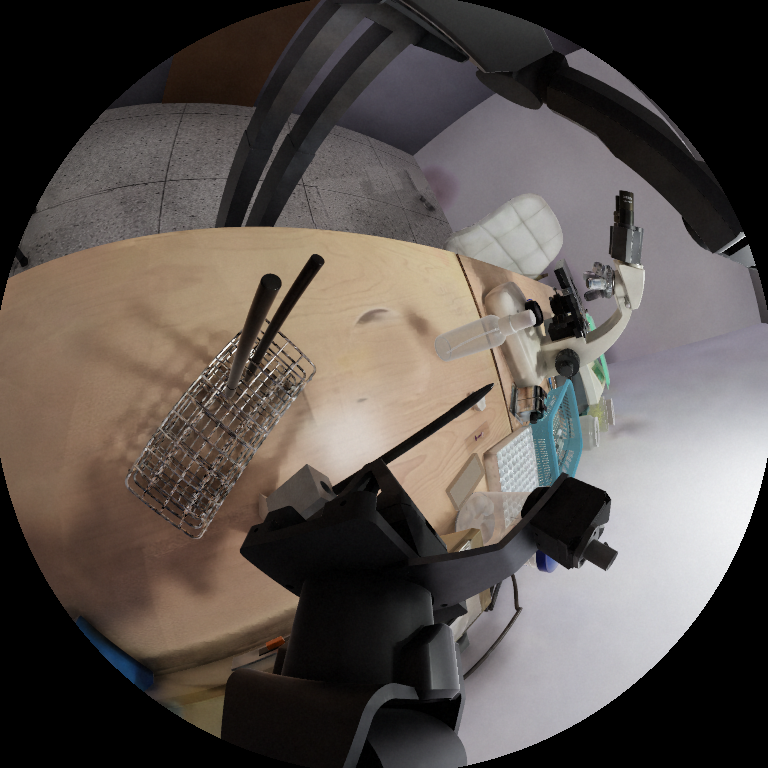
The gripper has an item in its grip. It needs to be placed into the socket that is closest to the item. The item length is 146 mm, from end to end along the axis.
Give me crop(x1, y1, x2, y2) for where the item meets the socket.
crop(280, 440, 380, 540)
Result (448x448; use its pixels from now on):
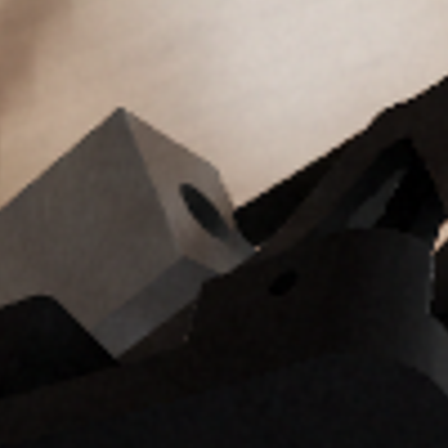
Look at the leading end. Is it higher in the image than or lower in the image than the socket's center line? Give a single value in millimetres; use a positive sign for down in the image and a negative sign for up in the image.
6.4
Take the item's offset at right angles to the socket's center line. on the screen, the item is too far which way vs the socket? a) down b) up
a
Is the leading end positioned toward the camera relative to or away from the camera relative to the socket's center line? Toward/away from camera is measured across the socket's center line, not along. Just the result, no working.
away
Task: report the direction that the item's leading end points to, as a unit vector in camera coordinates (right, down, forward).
[-0.83, 0.55, -0.06]
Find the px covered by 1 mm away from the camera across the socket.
2.0
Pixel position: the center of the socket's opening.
[205, 212]
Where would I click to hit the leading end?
[244, 230]
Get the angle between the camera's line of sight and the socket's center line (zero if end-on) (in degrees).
70.5
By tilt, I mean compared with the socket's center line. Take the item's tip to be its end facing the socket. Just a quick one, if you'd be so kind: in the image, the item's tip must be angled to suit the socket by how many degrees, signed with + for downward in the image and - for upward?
+7.8°
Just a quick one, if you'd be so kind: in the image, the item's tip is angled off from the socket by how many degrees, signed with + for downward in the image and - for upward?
-7.8°
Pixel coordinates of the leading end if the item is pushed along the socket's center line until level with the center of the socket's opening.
[240, 233]
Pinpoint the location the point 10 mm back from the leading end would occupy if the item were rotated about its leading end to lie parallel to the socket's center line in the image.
[288, 194]
